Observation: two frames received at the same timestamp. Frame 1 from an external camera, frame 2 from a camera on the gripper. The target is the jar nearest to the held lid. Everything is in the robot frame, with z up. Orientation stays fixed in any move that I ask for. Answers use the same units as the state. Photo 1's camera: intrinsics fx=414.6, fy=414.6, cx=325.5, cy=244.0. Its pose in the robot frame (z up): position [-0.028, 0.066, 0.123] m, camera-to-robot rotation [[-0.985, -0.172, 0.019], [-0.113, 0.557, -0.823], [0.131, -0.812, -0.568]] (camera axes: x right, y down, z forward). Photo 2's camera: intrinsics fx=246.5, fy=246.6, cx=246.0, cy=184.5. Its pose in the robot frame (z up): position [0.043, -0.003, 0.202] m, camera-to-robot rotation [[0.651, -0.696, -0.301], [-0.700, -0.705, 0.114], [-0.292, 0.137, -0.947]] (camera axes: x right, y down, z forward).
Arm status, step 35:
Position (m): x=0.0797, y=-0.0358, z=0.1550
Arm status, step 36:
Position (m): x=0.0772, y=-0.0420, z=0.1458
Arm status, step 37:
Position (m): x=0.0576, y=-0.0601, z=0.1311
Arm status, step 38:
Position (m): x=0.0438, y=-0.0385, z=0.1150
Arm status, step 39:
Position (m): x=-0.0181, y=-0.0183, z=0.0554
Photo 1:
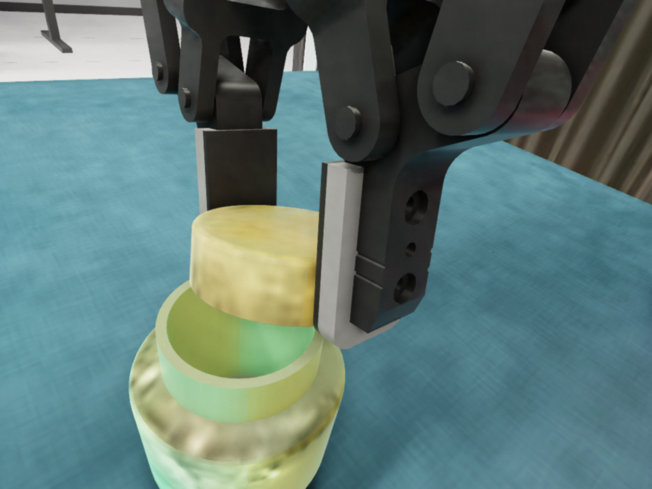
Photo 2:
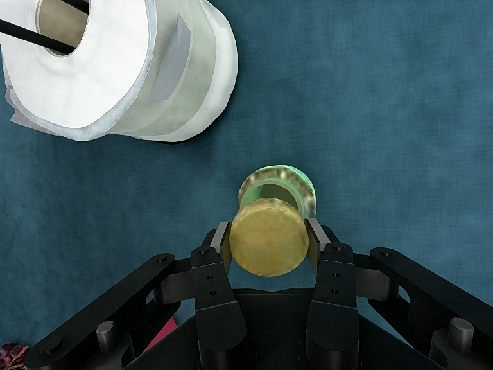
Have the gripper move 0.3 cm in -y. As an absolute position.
x=-0.0181, y=-0.0213, z=0.0554
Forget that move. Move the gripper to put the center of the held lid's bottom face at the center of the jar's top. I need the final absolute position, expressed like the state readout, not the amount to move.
x=-0.0098, y=-0.0103, z=0.0482
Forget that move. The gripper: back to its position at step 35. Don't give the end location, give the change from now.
x=0.0978, y=-0.0175, z=0.0996
